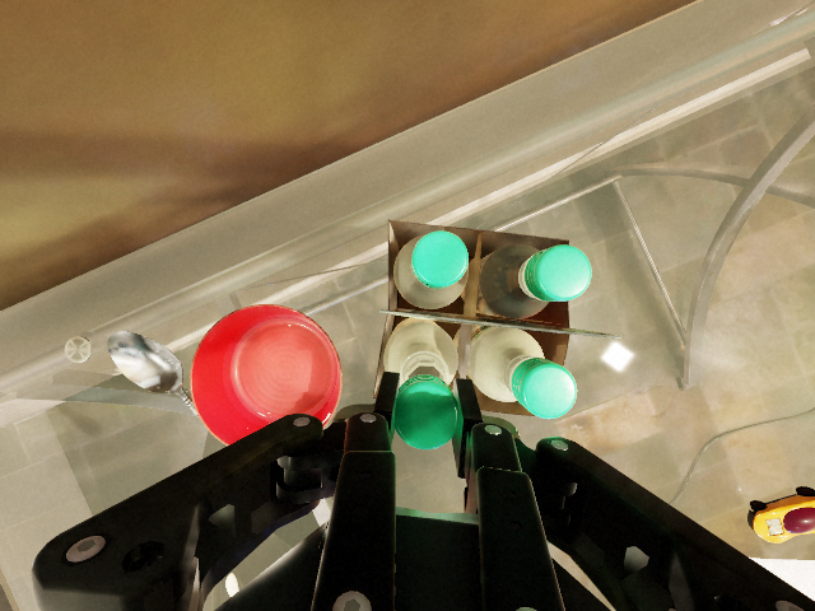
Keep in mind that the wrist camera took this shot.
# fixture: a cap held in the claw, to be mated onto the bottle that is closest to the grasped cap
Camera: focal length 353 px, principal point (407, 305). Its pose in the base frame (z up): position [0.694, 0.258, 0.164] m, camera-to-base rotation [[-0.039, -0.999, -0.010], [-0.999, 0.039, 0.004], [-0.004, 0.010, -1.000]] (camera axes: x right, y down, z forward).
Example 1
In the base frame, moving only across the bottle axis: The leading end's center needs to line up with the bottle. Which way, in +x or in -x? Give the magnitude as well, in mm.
+x, 5.8 mm

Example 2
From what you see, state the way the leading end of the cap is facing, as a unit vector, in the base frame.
[-0.03, 0.00, -1.00]

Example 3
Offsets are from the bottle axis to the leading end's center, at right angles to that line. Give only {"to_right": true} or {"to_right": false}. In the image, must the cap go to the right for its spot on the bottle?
{"to_right": true}

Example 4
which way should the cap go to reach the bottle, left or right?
right

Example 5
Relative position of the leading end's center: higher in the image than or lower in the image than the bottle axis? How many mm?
lower, 5.8 mm

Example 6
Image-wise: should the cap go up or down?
Up

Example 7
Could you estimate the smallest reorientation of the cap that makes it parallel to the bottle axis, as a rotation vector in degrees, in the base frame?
[0, -2, 0]

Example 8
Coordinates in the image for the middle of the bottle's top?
(426, 383)

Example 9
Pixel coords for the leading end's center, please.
(424, 404)

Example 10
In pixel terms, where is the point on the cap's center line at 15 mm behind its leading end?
(426, 414)

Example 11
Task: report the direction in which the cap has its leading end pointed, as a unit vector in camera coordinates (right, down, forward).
[0.01, 0.02, 1.00]

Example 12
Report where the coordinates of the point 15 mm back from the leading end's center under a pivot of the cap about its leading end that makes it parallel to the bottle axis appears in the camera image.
(426, 416)

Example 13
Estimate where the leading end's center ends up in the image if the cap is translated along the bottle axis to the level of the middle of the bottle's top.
(423, 396)
